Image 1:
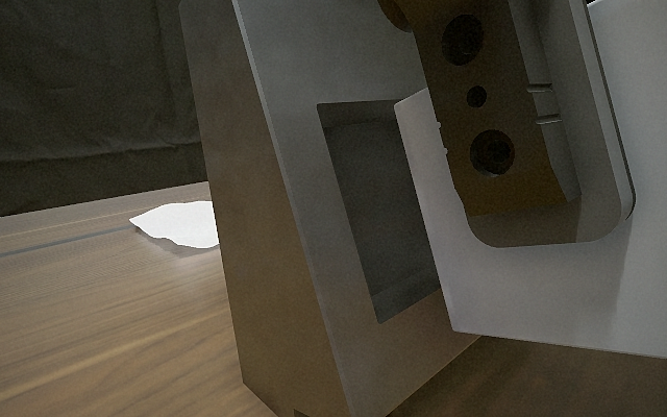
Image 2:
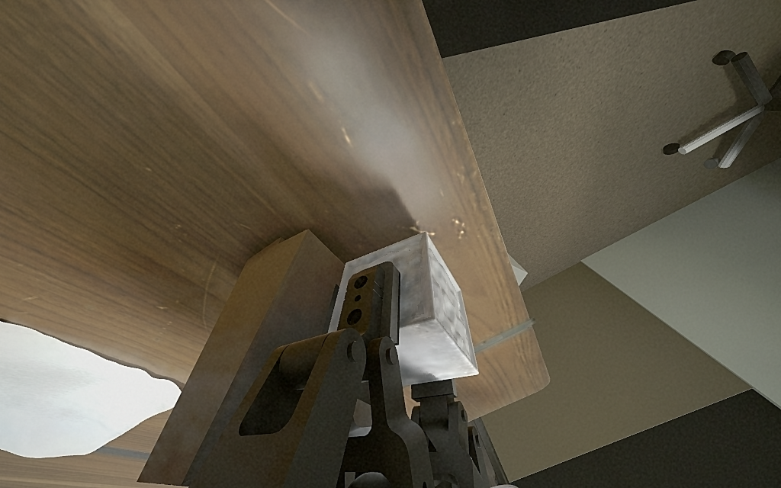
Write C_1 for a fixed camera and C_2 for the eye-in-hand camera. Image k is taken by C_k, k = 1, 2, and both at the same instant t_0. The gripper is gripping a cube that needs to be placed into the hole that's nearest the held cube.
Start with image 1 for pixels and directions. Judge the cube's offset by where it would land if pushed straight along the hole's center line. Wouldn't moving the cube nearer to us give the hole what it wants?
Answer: Yes

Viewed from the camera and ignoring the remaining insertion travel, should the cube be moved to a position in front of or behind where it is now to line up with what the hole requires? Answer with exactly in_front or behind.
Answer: in_front

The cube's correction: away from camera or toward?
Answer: Toward the camera.

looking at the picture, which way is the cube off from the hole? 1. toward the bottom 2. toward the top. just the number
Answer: 1

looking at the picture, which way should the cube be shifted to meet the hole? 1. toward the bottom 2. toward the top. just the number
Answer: 2
